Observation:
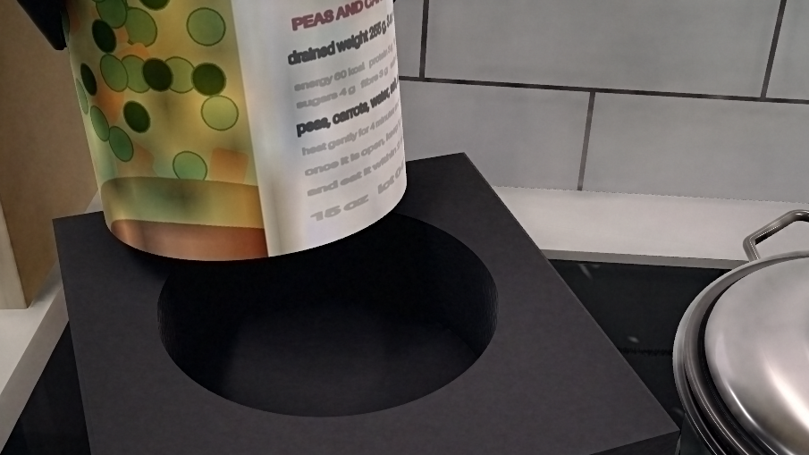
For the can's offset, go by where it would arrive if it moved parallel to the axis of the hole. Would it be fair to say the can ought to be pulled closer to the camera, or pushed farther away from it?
pulled
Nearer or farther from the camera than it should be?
farther
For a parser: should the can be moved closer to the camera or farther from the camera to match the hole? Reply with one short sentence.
It should be moved closer to the camera.
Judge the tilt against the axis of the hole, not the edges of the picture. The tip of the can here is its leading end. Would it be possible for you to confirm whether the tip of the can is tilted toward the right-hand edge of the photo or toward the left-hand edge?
It is tilted toward the right-hand edge.
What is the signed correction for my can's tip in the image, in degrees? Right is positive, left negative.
-4°
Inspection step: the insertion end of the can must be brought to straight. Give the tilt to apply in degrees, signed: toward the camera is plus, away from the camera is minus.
-9°
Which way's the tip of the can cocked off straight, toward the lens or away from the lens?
Toward
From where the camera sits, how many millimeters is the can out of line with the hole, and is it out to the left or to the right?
13 mm, to the left
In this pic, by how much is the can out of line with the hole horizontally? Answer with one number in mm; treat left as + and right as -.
+13 mm
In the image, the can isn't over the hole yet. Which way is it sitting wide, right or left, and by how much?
Left, 13 mm
